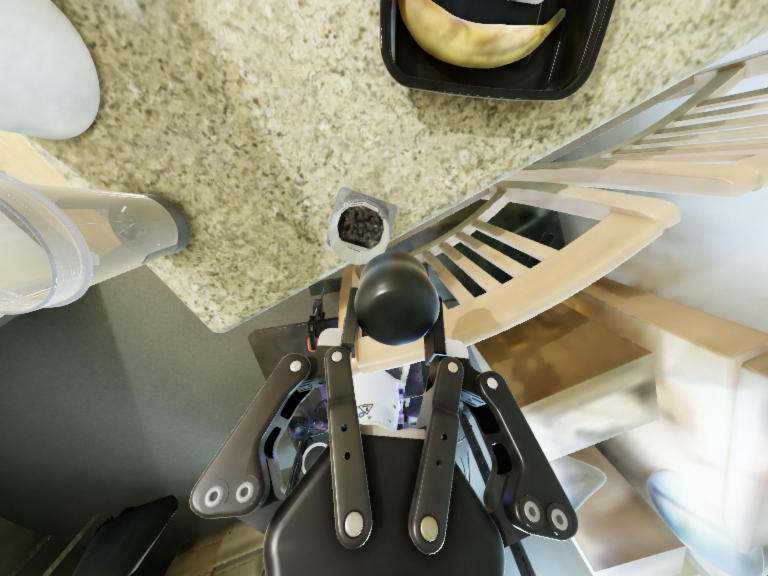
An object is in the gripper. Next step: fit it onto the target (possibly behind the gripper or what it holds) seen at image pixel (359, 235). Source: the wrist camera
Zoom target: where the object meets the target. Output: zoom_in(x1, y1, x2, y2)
zoom_in(280, 160, 500, 380)
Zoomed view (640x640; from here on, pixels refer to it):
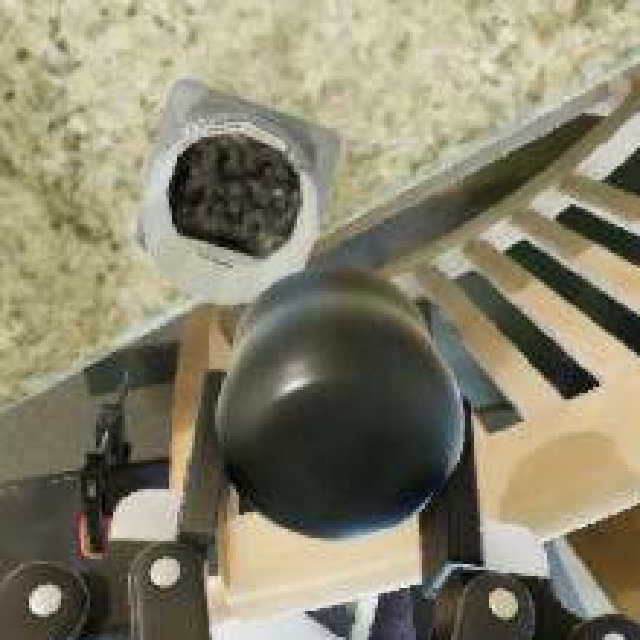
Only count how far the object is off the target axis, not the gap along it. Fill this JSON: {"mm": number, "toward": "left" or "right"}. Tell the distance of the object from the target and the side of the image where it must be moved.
{"mm": 22.7, "toward": "left"}
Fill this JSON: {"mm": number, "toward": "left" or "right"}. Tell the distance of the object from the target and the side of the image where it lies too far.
{"mm": 22.7, "toward": "right"}
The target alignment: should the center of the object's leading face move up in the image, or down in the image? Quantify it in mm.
31.2 mm up
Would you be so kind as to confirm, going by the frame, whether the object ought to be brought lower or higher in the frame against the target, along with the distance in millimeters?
Higher, 31.2 mm
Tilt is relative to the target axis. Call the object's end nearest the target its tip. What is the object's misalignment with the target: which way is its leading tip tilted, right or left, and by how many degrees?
Right, 2.4 degrees
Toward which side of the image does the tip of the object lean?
Right
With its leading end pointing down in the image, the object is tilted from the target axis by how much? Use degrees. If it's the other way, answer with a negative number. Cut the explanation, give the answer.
-9.3
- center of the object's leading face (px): x=331, y=357
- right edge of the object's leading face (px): x=429, y=357
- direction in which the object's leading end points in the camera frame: [-0.02, -0.51, 0.86]
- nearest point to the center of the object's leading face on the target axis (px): x=229, y=224
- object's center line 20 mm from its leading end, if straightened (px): x=340, y=390
